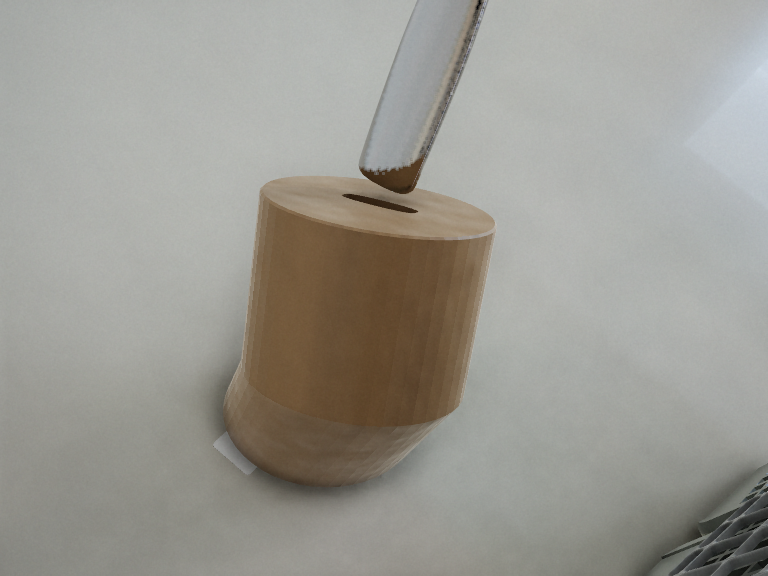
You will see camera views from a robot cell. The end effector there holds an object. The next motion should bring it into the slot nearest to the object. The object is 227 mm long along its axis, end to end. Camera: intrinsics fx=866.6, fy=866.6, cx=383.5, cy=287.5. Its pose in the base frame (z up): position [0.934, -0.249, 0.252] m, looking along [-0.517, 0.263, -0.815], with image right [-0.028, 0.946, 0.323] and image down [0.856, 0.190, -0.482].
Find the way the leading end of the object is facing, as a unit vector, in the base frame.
[0.53, -0.06, -0.84]
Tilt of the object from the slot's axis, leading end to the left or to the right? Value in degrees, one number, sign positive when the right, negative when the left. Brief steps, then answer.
Leading end at (382, 184)
30 mm back along its center line: (420, 83)
If it were straight, that would be at (399, 76)
The difference has a component of 22.0 px to the right
At about 3.7 px/mm, that's 22.0 / 3.7 = 5.9 mm
Its rear end leans asin(5.9 / 30) = 11° that way, so its leading end points to the left
Final answer: -11
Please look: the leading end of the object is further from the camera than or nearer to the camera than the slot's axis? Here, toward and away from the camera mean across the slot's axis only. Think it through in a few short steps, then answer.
Leading end at (382, 184), slot at (379, 203)
Gap along the axis ≈ 3.5 mm
Pushed straight in, it lands at (381, 196)
Its miss has a component of 7.2 px further from the camera
Scale that way ≈ 0.75 px/mm
Offset = 7.2 / 0.75 = 9.6 mm
Final answer: Further
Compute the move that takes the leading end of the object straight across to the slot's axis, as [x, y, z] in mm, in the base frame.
[7.2, -2.2, 6.0]
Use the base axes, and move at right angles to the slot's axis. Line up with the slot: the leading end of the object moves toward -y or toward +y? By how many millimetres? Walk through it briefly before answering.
Move to the right ≈ -0.1 mm, along [0.09, 0.97, 0.23]
Move further from the camera ≈ -9.6 mm, along [-0.75, 0.22, -0.62]
y: -0.1 × 0.97 + -9.6 × 0.22 = -2.2 mm
Final answer: -y, 2.2 mm
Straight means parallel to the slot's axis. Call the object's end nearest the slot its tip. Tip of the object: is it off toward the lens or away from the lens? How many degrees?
Away from the lens, 7°
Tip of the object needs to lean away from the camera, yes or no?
No
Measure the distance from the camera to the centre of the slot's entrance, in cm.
23.8 cm
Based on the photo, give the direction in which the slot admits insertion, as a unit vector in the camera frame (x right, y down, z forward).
[-0.15, 0.94, 0.30]
